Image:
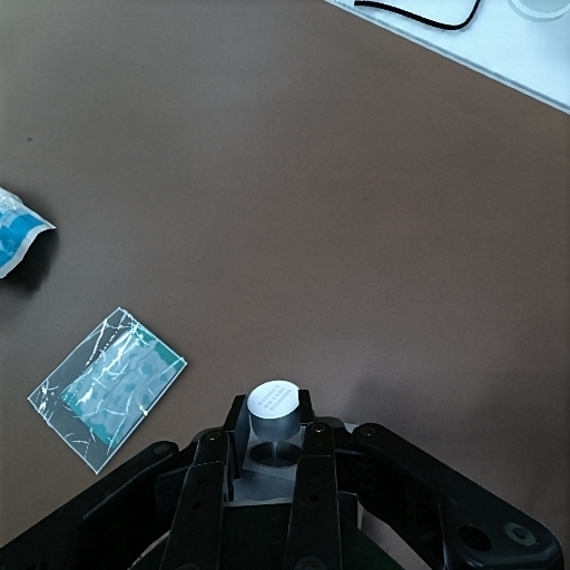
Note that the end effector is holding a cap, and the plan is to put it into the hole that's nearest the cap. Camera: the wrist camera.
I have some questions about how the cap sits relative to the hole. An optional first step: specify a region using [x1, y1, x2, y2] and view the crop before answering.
[220, 380, 340, 500]
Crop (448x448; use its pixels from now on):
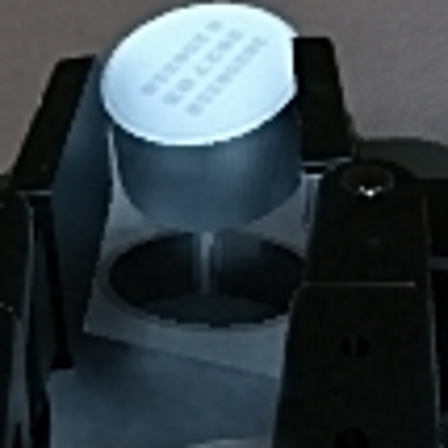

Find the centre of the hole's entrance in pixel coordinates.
(212, 274)

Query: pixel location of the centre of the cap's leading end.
(216, 149)

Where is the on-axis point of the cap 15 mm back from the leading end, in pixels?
(203, 68)

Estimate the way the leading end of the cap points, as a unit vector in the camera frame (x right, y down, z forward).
[0.12, 0.95, 0.29]

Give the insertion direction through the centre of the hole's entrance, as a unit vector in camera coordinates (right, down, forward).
[-0.04, 0.99, -0.16]

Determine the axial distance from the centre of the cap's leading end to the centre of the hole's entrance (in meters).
0.0176 m

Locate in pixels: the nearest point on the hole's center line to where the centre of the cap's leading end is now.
(217, 149)

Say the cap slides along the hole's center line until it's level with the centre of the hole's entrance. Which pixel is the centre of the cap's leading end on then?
(211, 274)

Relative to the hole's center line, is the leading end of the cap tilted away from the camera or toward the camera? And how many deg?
Away, 26.1 deg

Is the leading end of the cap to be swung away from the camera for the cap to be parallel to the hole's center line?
No

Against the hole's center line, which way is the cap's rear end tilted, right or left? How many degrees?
Left, 9.4 deg

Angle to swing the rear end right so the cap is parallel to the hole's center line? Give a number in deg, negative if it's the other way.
9.4
